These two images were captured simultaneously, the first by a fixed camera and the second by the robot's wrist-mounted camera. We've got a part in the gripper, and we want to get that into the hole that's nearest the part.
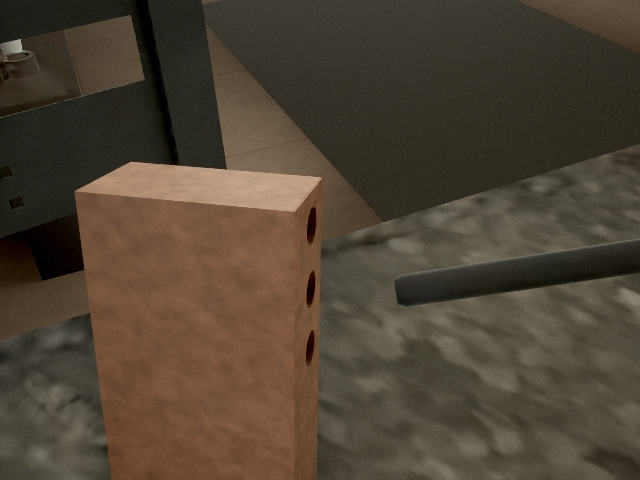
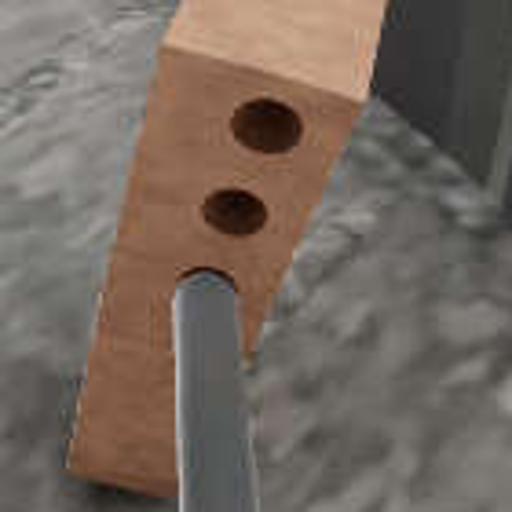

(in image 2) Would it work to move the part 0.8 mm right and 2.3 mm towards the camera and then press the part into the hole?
No. That move goes the wrong way. Tilt the part's back end 10° left and 12° away from the camera, pivoting on its leading end. Shift the part 0.8 mm right and 2.3 mm away from the camera. Then slide it straight in.
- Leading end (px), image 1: (395, 292)
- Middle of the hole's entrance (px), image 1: (311, 289)
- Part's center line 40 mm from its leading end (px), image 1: (577, 265)
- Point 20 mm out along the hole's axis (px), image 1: (395, 299)
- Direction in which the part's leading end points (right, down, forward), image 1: [-0.98, 0.16, 0.12]
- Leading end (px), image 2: (204, 291)
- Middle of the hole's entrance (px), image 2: (234, 213)
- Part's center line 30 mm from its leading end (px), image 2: (215, 446)
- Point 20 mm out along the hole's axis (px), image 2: (207, 305)
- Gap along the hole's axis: 20.0 mm
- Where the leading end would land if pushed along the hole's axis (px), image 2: (232, 199)
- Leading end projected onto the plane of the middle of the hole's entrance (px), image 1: (310, 282)
